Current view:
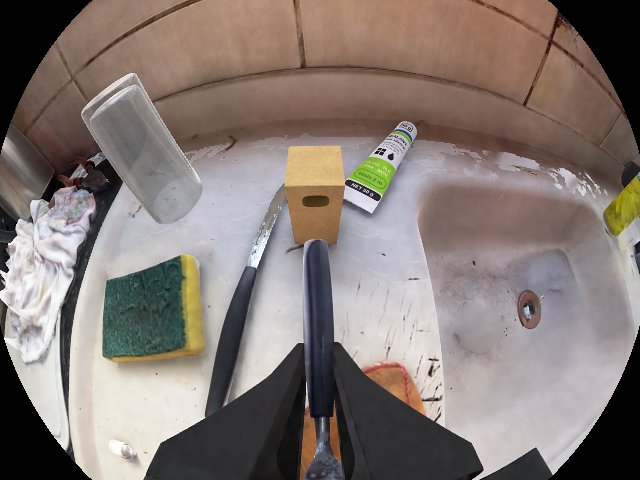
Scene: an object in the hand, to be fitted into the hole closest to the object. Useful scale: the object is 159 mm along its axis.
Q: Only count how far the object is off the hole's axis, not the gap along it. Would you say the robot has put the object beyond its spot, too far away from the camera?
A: Yes
